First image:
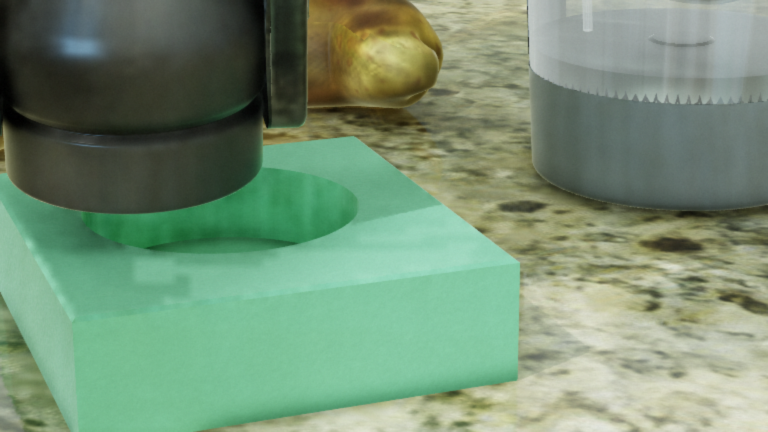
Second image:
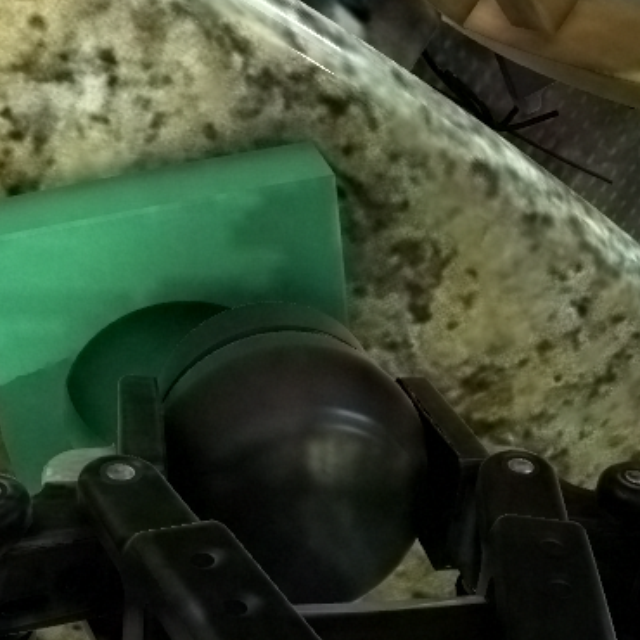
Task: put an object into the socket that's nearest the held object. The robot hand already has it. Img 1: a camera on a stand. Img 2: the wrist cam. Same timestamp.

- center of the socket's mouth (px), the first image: (220, 206)
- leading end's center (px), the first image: (135, 165)
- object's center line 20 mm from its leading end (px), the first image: (131, 62)
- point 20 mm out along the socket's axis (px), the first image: (217, 106)
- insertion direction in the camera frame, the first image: [0.00, 0.95, 0.32]
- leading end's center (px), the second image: (265, 406)
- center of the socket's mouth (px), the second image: (182, 409)
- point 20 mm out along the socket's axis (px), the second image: (189, 464)
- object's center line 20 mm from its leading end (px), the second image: (281, 458)
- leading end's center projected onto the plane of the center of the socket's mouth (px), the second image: (257, 376)
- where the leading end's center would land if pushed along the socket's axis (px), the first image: (138, 225)
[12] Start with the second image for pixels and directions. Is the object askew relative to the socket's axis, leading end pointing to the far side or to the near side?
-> far side
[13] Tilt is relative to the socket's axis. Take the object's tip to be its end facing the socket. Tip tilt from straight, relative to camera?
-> 5° away from the camera.
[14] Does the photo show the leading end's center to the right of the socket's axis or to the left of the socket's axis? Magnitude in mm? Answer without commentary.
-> right, 17.4 mm
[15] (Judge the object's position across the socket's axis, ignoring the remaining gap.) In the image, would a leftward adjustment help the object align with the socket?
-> Yes
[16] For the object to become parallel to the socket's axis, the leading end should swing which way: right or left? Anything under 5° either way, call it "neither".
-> neither
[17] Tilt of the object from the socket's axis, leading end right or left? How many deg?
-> left, 1°
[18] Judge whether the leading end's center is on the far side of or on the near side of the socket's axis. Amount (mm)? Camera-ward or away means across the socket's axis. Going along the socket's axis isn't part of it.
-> near side, 4.6 mm
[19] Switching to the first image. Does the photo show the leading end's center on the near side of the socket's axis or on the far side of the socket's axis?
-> near side
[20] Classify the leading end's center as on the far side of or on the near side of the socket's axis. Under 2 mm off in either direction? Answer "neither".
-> near side
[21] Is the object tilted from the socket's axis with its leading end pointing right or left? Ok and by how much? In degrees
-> 0°
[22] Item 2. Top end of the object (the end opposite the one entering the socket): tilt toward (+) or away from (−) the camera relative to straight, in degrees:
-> 5°
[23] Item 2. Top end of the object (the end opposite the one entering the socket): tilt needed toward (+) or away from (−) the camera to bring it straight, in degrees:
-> -5°
